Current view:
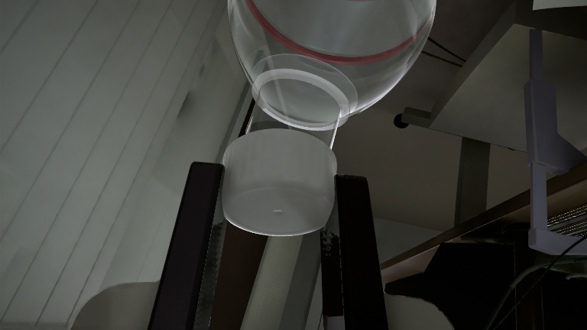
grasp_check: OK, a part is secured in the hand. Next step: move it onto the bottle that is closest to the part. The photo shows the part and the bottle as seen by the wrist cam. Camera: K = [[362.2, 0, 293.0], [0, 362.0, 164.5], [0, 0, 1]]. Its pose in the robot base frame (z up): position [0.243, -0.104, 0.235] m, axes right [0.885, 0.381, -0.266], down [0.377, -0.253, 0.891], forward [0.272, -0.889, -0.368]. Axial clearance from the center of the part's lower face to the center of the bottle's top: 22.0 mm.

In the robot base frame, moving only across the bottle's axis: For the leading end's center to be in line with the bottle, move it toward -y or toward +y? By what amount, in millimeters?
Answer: 7 mm -y
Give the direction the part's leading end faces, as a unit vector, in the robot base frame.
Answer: [-0.13, -0.30, -0.94]
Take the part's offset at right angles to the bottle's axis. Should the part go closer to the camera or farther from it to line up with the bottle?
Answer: Farther
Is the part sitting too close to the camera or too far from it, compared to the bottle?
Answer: Too close
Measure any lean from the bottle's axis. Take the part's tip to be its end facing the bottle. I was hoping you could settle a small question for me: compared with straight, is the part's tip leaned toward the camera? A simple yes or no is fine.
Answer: No
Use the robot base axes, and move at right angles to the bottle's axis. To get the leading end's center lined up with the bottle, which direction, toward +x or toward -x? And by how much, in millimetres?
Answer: 2 mm +x
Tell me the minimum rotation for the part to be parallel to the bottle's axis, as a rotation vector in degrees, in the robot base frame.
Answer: [18, -8, 0]
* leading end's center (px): [280, 165]
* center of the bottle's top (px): [299, 105]
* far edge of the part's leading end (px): [274, 194]
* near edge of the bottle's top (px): [308, 76]
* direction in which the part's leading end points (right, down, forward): [0.02, -0.81, 0.58]
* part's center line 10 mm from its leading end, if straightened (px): [268, 204]
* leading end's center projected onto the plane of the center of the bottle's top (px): [303, 92]
